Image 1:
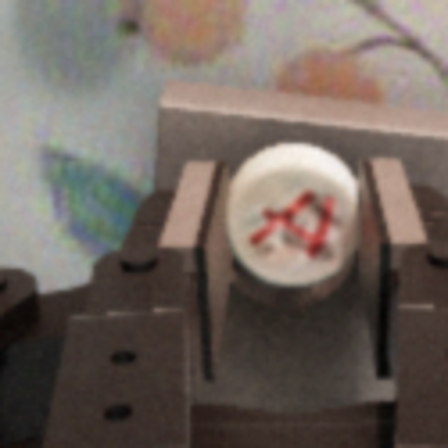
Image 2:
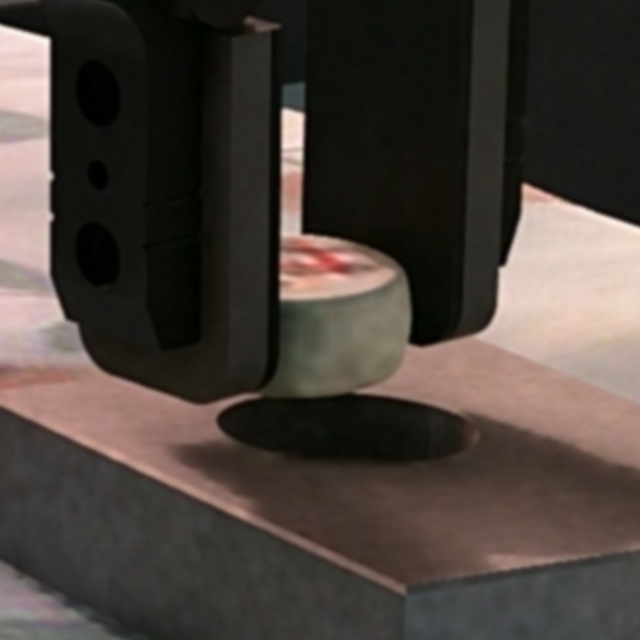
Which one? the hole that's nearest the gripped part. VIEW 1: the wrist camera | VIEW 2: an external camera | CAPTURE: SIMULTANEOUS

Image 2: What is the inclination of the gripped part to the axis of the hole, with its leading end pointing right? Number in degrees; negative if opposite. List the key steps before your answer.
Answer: Leading end at [283, 362]
10 mm back along its center line: [287, 267]
If it were straight, that would be at [289, 265]
The difference has a component of 2.3 px left
At about 10.12 px/mm, that's 2.3 / 10.12 = 0.2 mm
Its tail end leans asin(0.2 / 10) = 1° that way, so its leading end points right
Answer: 1
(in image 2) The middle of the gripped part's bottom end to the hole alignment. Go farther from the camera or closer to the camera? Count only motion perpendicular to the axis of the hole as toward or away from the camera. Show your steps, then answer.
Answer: Image 2: leading end at [283, 362], hole at [347, 427]
Image 1: leading end at [294, 204], hole at [288, 247]
Let g be the gap along the axis, d the offset away from image 2's camera, and s the offset to the right in image 2
s ≈ -6.7 mm
In image 2 it looks 6.0 mm out along the axis: 0.96 g + 0.27 d = 6.0
In image 1 it looks 1.8 mm across the axis (right is positive): 0.75 d + 0.66 s = 1.8
Solving: g = 3.9 mm, d = 8.3 mm
Answer: Closer
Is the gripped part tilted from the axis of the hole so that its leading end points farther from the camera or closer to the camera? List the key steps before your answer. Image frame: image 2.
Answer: If it were straight, the gripped part would be seen about 75° from end-on
It's seen about 72° from end-on
Its tail end leans 75 - 72 = 3° closer to the camera, so its leading end points farther from the camera
Answer: Farther
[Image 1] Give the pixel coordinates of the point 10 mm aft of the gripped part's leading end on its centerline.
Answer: [293, 228]
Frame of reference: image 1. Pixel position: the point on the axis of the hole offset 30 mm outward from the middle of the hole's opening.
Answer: [297, 329]
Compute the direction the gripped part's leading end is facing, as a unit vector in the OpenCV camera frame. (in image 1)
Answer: [0.00, -0.41, 0.91]
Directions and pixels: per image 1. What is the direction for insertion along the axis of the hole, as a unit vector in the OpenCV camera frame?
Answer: [-0.05, -0.39, 0.92]
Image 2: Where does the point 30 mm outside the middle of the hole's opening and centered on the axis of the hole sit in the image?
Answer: [366, 130]
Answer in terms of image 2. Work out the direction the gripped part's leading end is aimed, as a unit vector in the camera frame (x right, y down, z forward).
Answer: [-0.06, 0.95, 0.30]
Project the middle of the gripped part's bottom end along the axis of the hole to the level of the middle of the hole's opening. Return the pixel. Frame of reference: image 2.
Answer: [281, 400]
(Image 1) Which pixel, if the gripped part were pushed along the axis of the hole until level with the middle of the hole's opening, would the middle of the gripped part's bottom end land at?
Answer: [292, 195]
